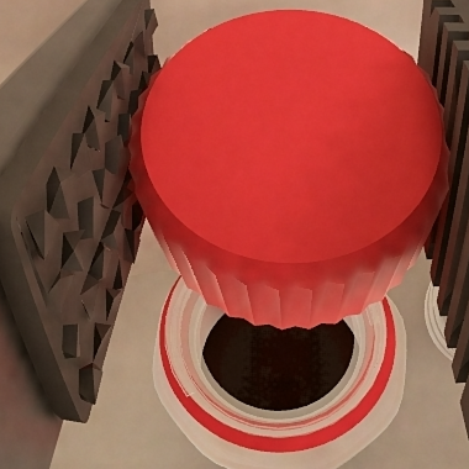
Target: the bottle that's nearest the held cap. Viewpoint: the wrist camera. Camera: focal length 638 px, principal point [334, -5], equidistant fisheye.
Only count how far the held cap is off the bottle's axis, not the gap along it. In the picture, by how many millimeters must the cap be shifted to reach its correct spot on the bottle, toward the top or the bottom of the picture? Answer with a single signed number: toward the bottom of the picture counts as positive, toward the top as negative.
+14 mm
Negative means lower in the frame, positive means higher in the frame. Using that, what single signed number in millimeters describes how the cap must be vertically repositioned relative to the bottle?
-14 mm
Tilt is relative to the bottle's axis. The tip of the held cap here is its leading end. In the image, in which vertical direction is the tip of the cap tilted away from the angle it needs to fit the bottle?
Down
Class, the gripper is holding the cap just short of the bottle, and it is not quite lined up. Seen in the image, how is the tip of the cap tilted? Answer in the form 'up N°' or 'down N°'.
down 9.2°
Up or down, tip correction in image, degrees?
Up 9.2°
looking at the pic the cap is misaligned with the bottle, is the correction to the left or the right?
to the left
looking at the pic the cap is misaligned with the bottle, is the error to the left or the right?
to the right
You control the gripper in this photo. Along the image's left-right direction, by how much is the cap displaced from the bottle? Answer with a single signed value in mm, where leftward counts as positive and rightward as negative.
-1 mm
